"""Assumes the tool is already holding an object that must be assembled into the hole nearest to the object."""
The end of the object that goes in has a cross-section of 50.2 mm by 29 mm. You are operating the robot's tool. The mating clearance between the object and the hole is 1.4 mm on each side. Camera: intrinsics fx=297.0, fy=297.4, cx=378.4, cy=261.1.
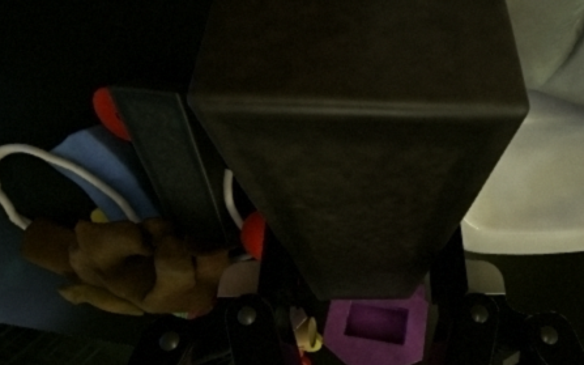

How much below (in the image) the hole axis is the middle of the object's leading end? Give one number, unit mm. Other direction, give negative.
-8.1
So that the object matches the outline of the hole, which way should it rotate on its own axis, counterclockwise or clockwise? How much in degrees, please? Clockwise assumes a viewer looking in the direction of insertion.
Clockwise, 10°
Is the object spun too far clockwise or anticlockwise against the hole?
anticlockwise
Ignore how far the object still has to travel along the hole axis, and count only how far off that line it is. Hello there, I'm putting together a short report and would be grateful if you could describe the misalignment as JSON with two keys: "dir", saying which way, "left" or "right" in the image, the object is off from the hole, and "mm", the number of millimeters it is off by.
{"dir": "left", "mm": 10.7}
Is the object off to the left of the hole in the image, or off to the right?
It's off to the left.
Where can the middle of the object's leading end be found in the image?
(364, 274)
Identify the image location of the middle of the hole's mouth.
(376, 321)
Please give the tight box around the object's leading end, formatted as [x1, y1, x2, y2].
[318, 250, 411, 300]
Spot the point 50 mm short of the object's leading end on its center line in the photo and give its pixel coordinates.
(364, 236)
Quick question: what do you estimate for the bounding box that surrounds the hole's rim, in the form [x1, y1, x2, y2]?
[342, 298, 409, 345]
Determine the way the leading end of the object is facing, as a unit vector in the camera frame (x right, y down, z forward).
[-0.04, 0.34, 0.94]
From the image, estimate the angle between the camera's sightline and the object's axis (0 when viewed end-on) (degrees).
18°
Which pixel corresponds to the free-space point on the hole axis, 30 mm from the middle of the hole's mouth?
(378, 314)
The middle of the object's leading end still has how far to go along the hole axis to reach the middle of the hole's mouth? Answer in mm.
Hard to tell when looking along the axis: probably 89 to 116 mm. A side view would settle it.
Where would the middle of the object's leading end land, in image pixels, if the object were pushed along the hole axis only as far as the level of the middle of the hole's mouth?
(364, 312)
